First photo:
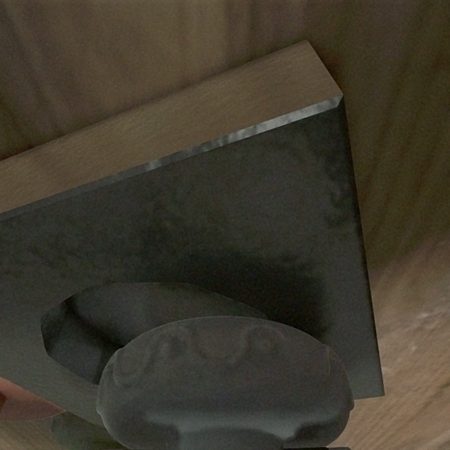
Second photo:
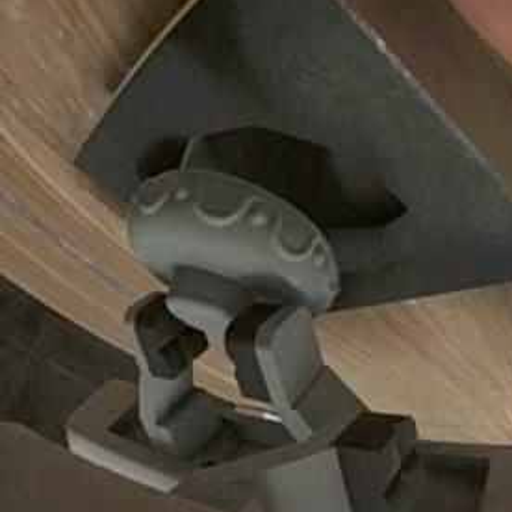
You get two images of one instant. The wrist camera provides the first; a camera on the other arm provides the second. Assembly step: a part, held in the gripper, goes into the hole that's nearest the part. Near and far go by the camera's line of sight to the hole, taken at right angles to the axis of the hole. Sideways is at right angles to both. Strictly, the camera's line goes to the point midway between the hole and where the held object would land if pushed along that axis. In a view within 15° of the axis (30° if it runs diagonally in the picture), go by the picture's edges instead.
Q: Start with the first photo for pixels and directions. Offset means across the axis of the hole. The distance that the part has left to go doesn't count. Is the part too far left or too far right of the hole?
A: right
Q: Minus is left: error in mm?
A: 16.9 mm
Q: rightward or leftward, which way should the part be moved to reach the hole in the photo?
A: leftward
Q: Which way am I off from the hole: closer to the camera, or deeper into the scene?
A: Closer to the camera.
